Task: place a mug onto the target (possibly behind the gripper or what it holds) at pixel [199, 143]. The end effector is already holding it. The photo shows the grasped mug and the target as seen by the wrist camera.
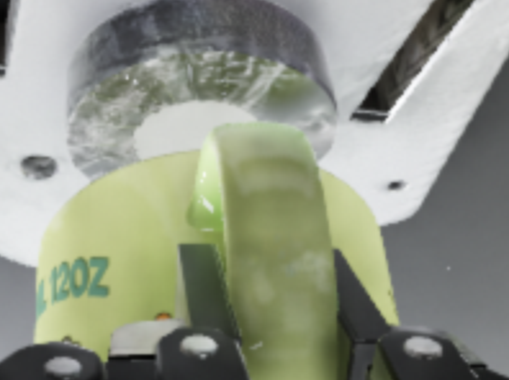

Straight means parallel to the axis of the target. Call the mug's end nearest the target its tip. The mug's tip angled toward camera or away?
away

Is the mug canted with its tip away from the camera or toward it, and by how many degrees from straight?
Tip away from the camera, 8°

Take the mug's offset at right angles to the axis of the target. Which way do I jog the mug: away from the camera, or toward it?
toward
